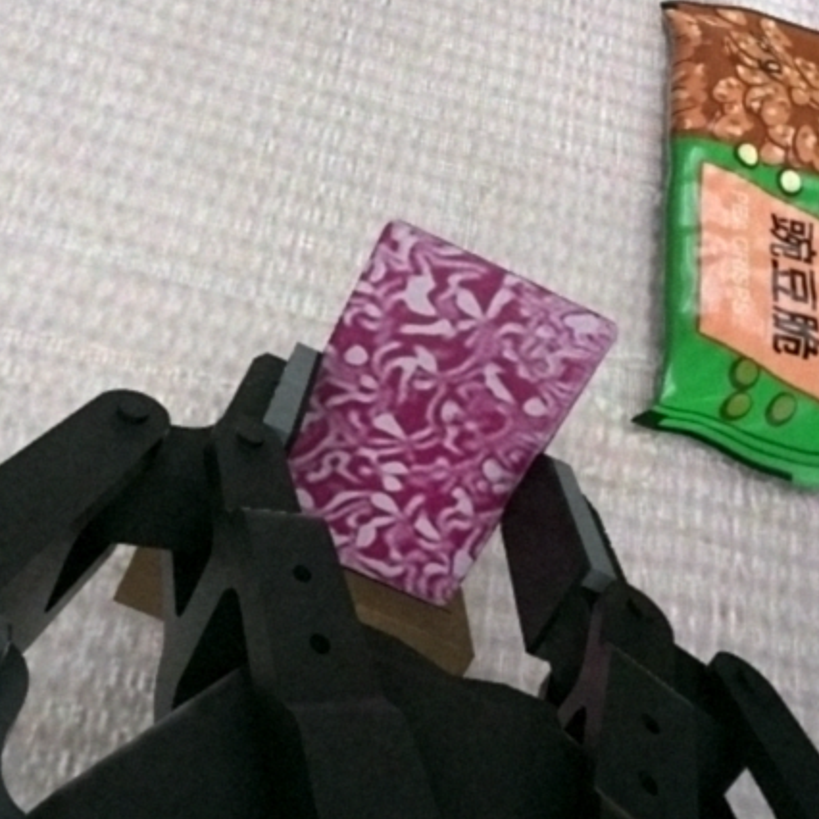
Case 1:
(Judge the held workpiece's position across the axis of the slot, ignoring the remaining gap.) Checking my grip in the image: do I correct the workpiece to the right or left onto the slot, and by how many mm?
Left, 4.3 mm
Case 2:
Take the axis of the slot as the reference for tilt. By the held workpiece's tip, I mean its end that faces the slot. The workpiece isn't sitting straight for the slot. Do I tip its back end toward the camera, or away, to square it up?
Away
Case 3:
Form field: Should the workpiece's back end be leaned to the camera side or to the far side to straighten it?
The back end should be leaned 5° to the far side.
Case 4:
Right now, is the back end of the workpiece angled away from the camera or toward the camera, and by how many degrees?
Toward the camera, 5 degrees
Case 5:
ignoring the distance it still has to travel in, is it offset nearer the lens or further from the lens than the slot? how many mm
nearer the lens, 2.7 mm
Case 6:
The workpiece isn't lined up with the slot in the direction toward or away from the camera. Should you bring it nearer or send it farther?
Farther
